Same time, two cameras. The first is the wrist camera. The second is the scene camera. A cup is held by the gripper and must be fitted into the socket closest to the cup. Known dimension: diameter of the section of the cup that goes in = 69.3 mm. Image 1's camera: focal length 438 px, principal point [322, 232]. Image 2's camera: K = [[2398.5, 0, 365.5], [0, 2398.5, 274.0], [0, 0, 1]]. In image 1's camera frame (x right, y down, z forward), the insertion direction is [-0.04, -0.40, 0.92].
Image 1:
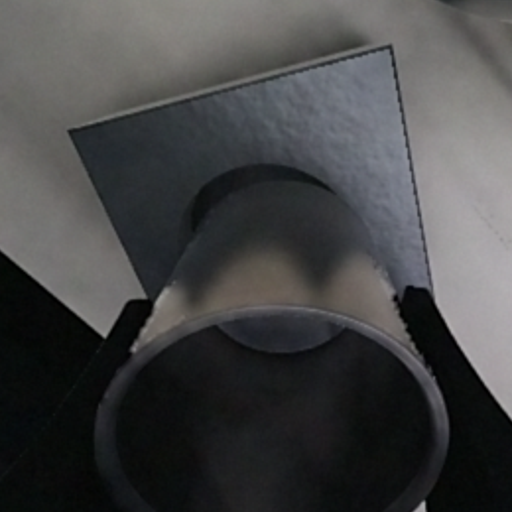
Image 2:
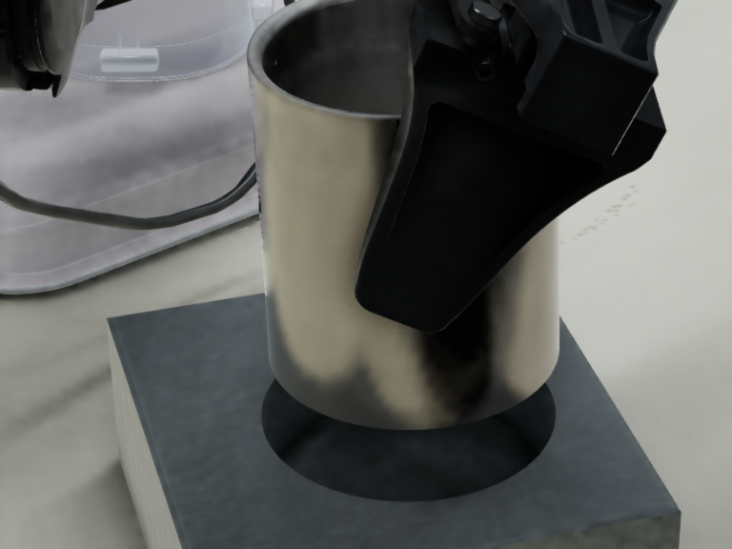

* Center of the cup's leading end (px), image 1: [283, 271]
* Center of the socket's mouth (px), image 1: [268, 251]
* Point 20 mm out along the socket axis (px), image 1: [264, 275]
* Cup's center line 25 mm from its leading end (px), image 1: [282, 308]
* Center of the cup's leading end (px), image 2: [413, 346]
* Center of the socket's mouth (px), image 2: [408, 410]
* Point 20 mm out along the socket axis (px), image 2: [407, 341]
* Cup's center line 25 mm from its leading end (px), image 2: [410, 256]
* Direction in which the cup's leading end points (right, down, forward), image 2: [0.04, 0.85, 0.52]
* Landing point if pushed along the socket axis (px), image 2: [414, 394]
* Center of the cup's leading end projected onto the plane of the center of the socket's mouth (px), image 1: [285, 254]
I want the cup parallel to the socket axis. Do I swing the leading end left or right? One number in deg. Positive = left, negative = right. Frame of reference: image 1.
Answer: -1
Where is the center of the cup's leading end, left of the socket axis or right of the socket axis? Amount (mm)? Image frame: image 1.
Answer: 7 mm right
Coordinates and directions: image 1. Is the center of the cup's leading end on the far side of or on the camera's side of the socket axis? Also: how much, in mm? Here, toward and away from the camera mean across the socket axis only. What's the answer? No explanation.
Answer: 1 mm to the far side
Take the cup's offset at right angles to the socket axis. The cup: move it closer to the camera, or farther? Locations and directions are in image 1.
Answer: Closer
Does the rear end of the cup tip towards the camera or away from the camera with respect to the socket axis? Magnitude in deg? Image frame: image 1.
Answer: 1° towards
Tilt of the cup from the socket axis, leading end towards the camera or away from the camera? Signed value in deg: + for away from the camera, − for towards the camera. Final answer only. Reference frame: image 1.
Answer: 1
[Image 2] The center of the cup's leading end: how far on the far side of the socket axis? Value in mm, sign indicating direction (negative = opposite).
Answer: 6
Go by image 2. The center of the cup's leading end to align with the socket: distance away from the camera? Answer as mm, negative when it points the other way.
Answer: -6
